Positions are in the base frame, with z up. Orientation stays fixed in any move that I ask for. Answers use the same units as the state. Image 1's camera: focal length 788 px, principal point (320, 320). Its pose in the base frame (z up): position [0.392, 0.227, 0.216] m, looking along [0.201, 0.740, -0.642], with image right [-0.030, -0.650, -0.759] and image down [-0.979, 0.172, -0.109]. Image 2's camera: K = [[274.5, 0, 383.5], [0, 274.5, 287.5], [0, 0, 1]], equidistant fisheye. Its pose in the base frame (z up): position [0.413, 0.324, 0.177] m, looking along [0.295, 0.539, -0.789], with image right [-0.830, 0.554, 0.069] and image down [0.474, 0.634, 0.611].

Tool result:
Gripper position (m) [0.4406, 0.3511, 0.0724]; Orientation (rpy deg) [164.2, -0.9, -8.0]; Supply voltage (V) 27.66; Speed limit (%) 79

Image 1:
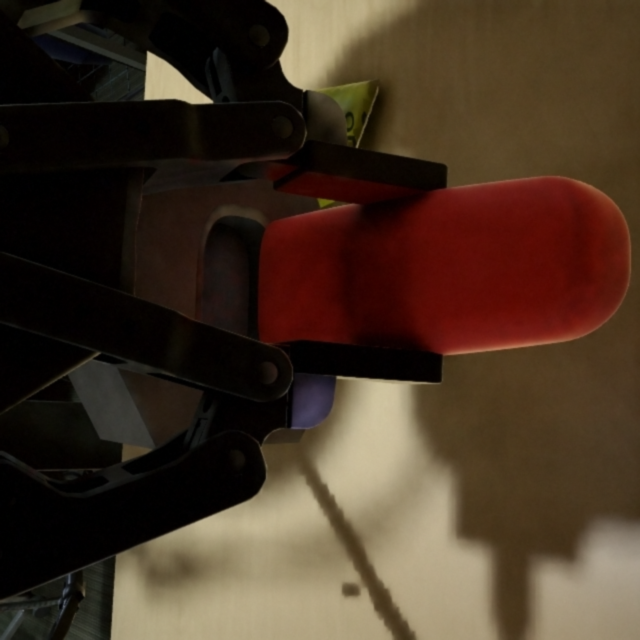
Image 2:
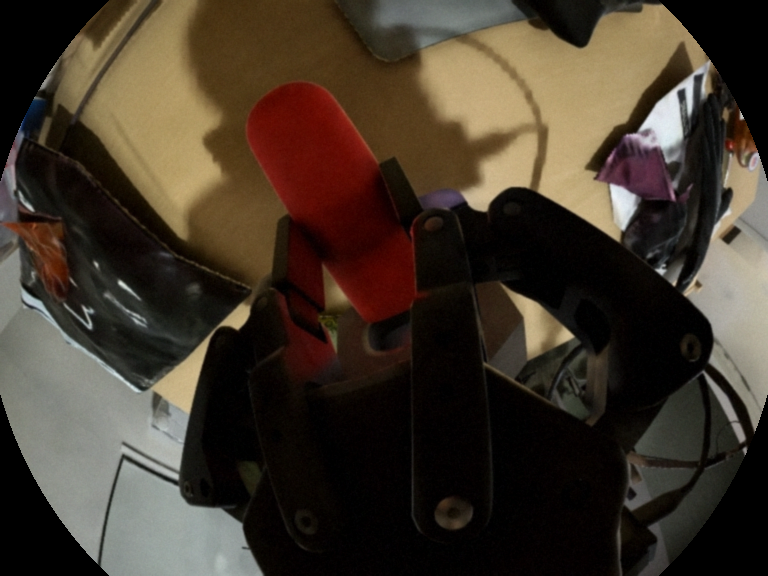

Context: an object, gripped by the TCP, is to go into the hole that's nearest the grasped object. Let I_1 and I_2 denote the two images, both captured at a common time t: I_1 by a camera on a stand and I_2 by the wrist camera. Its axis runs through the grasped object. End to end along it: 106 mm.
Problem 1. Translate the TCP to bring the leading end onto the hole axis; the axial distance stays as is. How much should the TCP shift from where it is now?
[-0.0039, 0.0006, 0.0144]
